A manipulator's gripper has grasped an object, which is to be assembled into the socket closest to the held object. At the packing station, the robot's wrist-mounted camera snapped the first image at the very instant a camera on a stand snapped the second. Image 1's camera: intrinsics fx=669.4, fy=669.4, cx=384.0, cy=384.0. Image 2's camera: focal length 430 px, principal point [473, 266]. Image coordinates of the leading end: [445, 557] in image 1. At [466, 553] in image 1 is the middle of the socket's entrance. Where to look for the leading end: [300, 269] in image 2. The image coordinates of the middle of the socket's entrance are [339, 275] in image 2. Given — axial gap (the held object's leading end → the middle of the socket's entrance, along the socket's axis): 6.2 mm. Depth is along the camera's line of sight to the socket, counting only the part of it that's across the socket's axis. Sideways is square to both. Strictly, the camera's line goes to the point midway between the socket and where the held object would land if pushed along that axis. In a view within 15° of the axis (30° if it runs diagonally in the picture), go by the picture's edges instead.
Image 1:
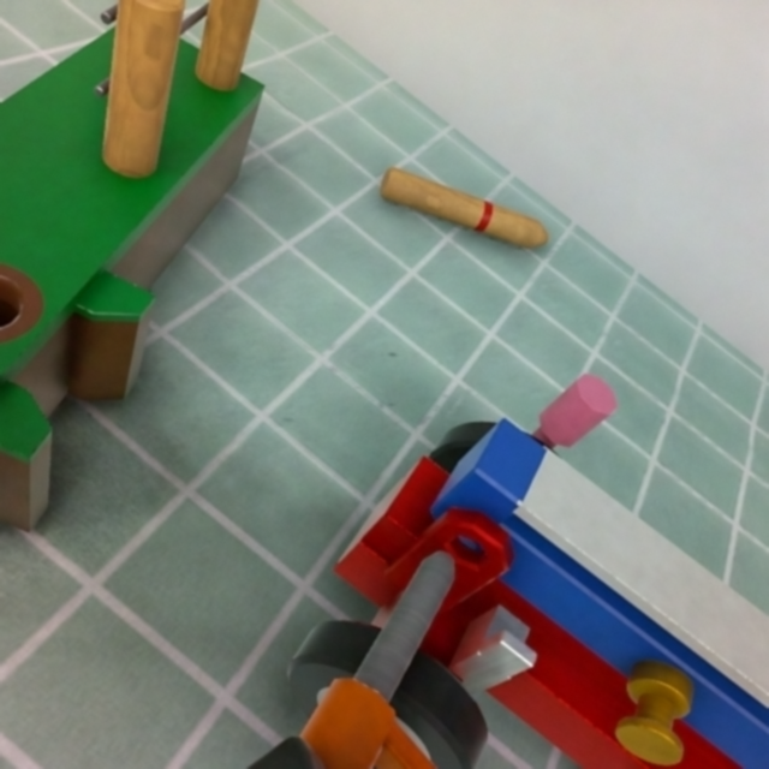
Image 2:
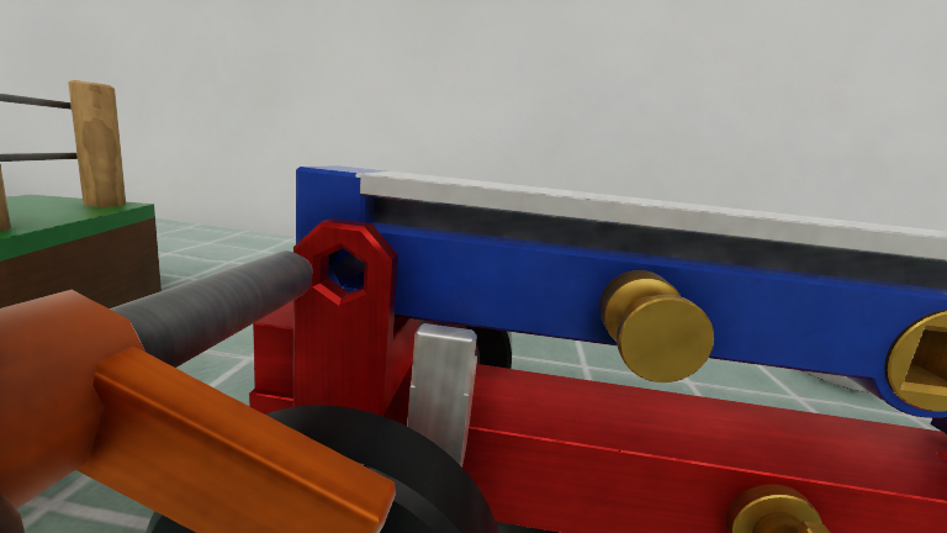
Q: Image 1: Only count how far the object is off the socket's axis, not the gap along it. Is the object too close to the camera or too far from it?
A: Too close

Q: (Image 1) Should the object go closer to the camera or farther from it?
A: Farther

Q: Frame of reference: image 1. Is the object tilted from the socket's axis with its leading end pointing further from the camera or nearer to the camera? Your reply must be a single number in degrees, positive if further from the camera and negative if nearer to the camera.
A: 1

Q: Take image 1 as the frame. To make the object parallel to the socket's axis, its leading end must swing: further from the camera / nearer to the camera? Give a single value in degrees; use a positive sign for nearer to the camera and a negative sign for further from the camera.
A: 1

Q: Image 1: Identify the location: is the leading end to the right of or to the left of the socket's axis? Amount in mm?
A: Left, 4 mm

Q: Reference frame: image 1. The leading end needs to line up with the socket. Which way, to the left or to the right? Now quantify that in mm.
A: Right, 4 mm
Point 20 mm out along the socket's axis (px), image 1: [431, 621]
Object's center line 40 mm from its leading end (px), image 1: [357, 713]
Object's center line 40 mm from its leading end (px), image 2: [53, 380]
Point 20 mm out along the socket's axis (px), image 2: [282, 311]
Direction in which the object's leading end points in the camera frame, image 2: [0.11, -0.22, 0.97]
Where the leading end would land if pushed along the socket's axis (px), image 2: [317, 261]
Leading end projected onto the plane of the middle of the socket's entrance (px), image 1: [456, 538]
